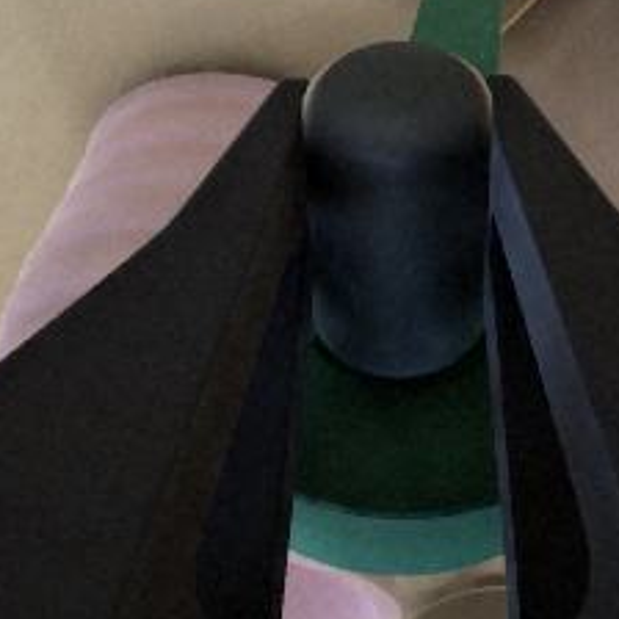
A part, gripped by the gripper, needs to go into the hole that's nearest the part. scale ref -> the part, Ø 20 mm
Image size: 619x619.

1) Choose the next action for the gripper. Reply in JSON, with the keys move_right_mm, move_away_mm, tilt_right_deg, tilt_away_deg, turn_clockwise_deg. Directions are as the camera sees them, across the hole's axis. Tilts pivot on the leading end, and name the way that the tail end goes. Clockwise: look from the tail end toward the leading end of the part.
{"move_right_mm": 0.6, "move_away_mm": 3.7, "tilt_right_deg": 1, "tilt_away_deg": -1, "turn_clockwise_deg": 0}
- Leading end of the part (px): (399, 309)
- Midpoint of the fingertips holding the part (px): (397, 119)
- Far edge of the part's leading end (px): (401, 244)
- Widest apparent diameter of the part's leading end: 173 px
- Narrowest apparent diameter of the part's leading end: 135 px
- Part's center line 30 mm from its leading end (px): (397, 129)
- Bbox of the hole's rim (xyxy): [301, 226, 507, 391]
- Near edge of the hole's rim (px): (402, 391)
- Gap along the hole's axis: 4.3 mm
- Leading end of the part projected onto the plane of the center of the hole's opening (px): (399, 329)
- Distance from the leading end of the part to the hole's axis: 3.8 mm
